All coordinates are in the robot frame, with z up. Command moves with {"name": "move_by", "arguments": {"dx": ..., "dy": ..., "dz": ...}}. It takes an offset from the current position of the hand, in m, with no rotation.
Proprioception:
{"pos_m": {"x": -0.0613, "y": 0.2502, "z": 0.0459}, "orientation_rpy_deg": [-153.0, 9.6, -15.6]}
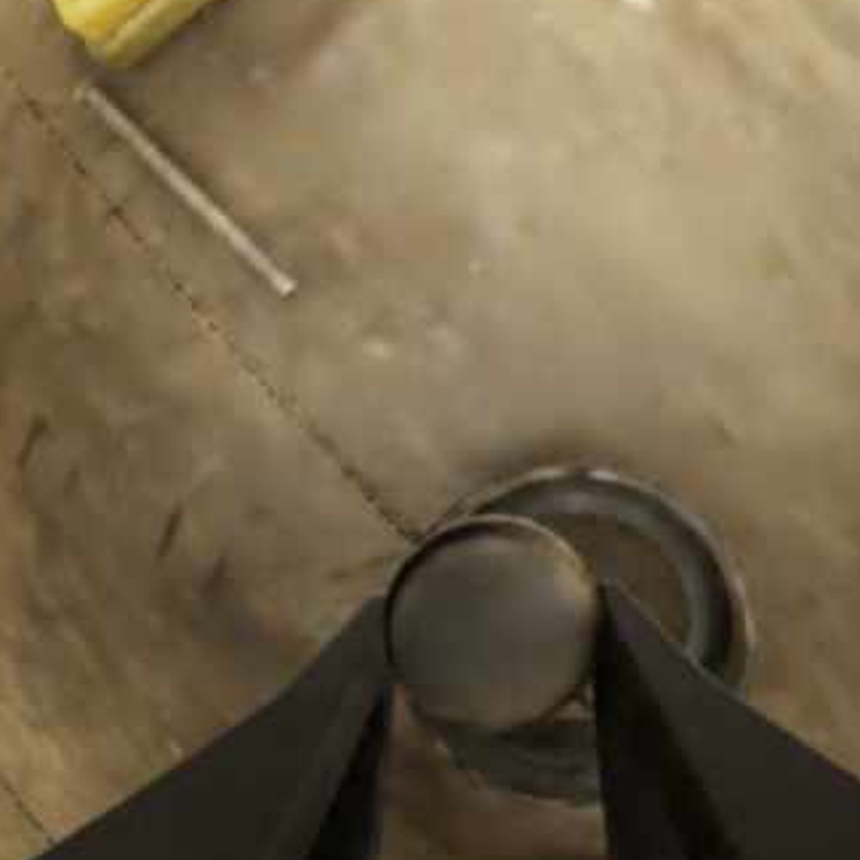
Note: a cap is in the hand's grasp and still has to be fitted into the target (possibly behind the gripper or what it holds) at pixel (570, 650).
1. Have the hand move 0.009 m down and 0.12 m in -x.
{"name": "move_by", "arguments": {"dx": -0.1200, "dy": 0.0000, "dz": -0.0090}}
